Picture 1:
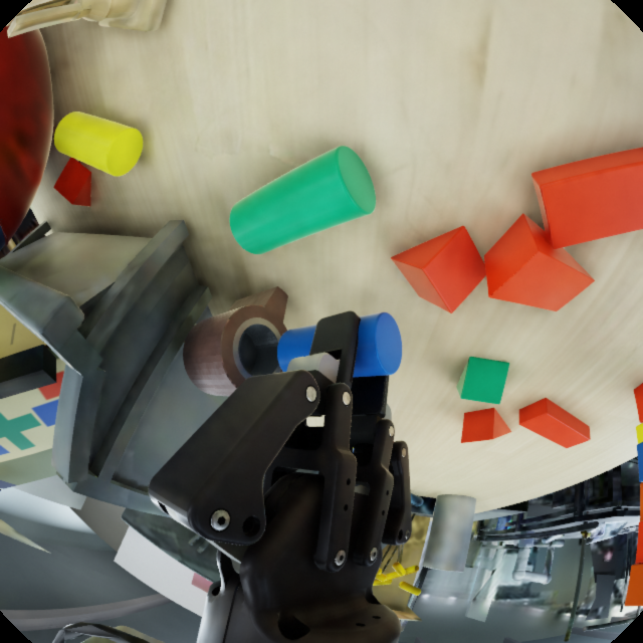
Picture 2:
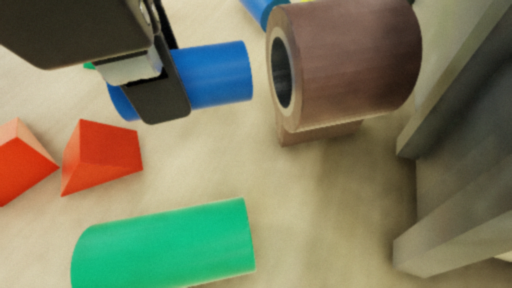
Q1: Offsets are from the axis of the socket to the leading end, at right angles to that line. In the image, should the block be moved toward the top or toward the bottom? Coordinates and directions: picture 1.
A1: Top
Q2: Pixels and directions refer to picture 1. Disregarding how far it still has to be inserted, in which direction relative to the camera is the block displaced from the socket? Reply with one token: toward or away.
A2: away
